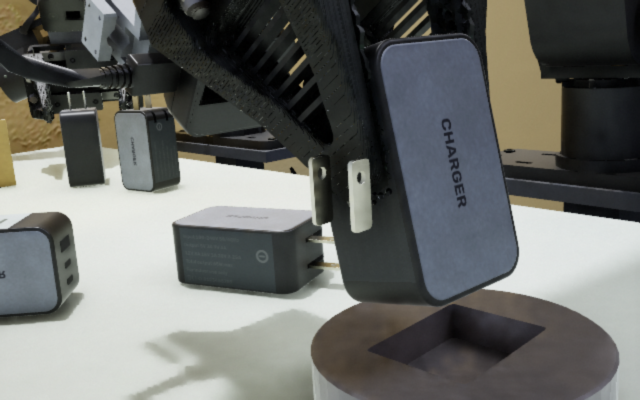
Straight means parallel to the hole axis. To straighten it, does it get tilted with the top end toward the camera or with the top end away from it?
Top toward
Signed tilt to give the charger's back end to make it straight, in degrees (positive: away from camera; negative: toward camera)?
-7°
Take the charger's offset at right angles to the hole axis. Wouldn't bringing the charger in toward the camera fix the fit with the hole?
No
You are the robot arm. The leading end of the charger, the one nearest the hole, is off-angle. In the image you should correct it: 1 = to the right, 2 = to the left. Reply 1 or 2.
2
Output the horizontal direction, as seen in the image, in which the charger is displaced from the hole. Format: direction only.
left
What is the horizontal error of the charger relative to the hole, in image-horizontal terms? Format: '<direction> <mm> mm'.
left 5.6 mm
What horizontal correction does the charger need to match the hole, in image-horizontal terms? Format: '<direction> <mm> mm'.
right 5.6 mm
